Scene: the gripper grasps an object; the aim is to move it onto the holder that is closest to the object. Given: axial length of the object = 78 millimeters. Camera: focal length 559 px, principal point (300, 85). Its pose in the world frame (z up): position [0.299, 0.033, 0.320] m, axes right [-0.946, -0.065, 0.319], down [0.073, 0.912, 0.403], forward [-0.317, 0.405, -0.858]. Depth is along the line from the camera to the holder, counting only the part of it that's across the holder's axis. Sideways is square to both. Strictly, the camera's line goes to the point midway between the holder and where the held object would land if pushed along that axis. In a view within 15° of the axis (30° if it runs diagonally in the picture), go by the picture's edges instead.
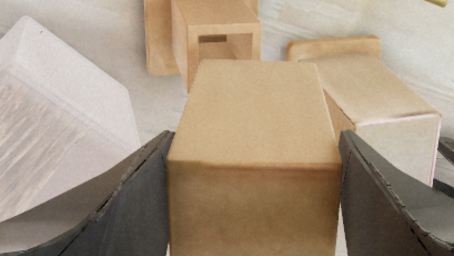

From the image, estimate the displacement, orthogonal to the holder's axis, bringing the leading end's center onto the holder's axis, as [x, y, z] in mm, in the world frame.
[6.2, -10.4, 0.0]
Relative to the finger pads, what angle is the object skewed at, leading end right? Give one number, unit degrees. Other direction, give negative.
-1
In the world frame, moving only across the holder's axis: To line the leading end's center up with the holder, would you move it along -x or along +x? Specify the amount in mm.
+x, 6.2 mm
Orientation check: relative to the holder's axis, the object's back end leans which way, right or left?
left
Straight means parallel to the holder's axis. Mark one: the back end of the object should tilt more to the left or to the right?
right
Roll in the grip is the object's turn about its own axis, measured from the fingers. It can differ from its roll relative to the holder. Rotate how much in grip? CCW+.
+2°
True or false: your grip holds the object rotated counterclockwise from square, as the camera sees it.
False
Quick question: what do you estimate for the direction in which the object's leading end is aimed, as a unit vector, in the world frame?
[-0.26, 0.06, -0.96]
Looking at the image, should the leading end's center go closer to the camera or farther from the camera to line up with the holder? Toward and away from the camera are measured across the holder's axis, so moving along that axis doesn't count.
closer
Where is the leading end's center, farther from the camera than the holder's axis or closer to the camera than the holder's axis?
farther
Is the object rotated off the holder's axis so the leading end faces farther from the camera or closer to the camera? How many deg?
farther, 11°
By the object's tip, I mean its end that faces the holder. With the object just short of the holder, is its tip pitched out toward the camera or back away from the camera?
Back away from the camera
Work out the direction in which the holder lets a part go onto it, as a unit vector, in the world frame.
[0.00, 0.00, -1.00]
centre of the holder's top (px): (225, 59)
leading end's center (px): (257, 113)
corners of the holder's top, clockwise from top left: (186, 25), (263, 22), (260, 90), (187, 96)
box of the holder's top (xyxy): [186, 22, 263, 96]
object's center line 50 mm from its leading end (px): (255, 180)
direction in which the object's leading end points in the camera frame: [-0.06, -0.35, 0.93]
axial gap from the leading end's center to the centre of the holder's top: 30.7 mm
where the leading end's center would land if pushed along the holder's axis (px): (239, 81)
